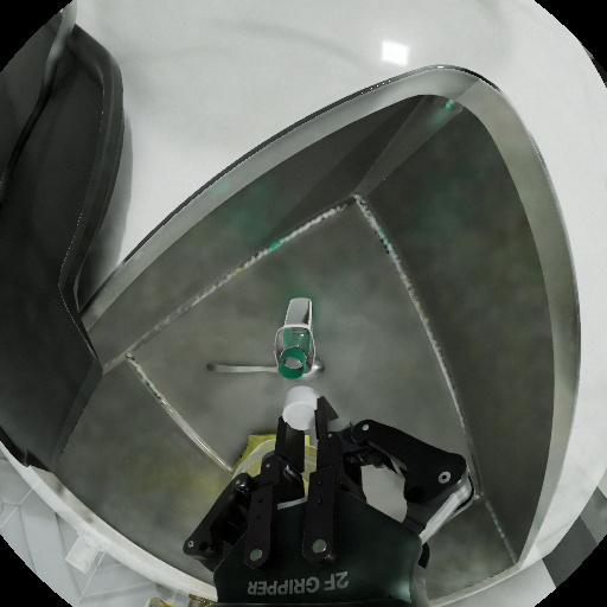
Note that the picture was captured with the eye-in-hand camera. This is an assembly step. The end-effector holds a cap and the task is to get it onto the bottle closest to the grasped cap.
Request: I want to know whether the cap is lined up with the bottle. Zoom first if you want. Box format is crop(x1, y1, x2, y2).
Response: crop(240, 330, 360, 450)
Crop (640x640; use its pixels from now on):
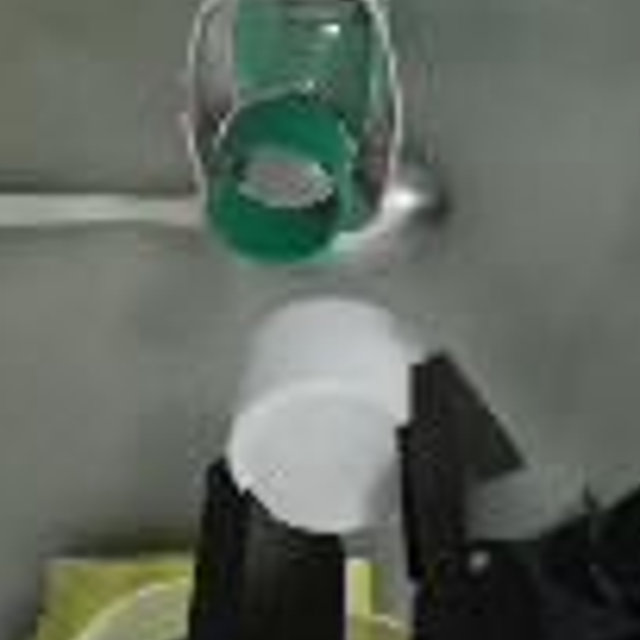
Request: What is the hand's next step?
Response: Move the cap 11.0 mm to the left and 6.8 mm toward the viewer. Then guide it straight on.
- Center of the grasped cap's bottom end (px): [334, 373]
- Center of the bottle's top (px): [275, 205]
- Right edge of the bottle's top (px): [346, 215]
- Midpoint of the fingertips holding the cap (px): [364, 454]
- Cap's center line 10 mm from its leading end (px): [330, 421]
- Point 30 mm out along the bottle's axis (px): [251, 325]
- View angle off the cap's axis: 36 deg
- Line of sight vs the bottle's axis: 31 deg
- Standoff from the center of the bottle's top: 28.6 mm
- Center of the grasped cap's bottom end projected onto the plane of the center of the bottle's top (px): [346, 256]
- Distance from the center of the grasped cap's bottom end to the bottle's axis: 13.0 mm
